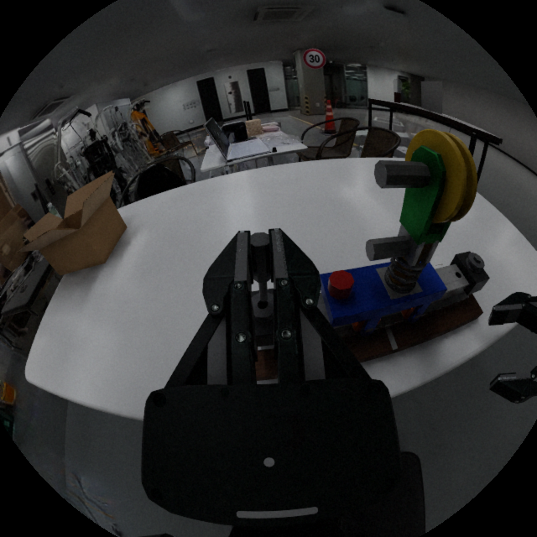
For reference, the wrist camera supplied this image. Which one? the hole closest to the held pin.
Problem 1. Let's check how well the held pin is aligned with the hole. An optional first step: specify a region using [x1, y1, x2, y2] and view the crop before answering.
[210, 230, 310, 330]
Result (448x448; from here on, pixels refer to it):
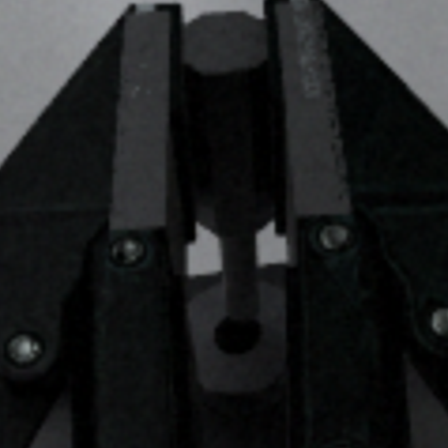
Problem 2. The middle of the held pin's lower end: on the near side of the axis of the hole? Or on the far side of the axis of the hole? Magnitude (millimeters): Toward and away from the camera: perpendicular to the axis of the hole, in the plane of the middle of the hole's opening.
1 mm to the far side
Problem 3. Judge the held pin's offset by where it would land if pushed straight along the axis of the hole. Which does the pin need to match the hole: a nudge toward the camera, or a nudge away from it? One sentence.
It needs a nudge toward the camera.
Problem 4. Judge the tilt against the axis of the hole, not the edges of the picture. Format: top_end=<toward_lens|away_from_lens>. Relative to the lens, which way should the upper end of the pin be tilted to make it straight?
top_end=toward_lens
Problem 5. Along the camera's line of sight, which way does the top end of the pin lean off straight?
Away from the camera
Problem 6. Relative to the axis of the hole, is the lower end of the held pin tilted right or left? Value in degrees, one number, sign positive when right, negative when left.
-7
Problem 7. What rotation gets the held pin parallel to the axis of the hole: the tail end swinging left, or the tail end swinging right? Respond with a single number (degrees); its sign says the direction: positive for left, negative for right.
7
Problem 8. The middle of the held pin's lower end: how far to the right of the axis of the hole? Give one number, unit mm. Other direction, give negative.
2
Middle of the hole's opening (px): (237,334)
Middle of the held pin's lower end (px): (243,311)
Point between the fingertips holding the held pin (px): (228,85)
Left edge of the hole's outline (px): (217,339)
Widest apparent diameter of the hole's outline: 42 px
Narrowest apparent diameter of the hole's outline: 34 px
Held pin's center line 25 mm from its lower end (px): (235,207)
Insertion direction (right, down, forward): [0.14, 0.67, 0.72]
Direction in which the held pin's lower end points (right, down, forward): [0.03, 0.74, 0.68]
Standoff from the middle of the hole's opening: 4 mm
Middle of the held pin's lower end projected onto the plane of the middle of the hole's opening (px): (246,324)
